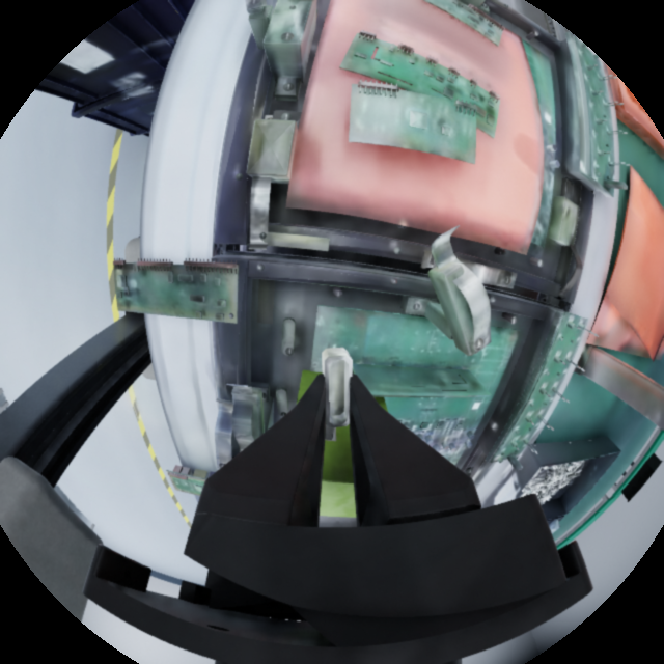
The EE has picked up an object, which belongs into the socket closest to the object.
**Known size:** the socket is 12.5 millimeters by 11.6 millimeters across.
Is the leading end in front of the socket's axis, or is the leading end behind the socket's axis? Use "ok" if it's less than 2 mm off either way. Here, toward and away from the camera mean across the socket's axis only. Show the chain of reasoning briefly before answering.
Leading end at (336, 420), socket at (323, 431)
Gap along the axis ≈ 17.3 mm
Pushed straight in, it lands at (331, 444)
Its miss has a component of 11.5 px toward the viewer
Scale that way ≈ 1.32 px/mm
Offset = 11.5 / 1.32 = 8.7 mm
So: In front

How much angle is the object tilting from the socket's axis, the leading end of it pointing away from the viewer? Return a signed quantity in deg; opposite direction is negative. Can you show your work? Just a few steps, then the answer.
Leading end at (336, 420)
30 mm back along its center line: (336, 364)
If it were straight, that would be at (346, 367)
The difference has a component of 2.1 px away from the viewer
At about 1.17 px/mm, that's 2.1 / 1.17 = 1.8 mm
Its rear end leans asin(1.8 / 30) = 3° that way, so its leading end points toward the viewer
So: -3

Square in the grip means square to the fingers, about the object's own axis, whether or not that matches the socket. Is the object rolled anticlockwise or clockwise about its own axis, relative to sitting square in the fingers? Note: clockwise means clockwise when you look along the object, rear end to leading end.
Anticlockwise

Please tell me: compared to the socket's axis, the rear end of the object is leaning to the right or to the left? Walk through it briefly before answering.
Leading end at (336, 420)
30 mm back along its center line: (336, 364)
If it were straight, that would be at (346, 367)
The difference has a component of 10.6 px to the left
At about 2.39 px/mm, that's 10.6 / 2.39 = 4.4 mm
Its rear end leans asin(4.4 / 30) = 8° that way, so its leading end points to the right
So: Left
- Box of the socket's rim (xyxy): [311, 423, 335, 440]
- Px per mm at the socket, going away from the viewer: 1.3
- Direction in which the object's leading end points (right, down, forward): [0.01, 0.95, 0.32]
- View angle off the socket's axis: 46°
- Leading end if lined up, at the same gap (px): (327, 407)
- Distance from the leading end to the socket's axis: 10.4 mm
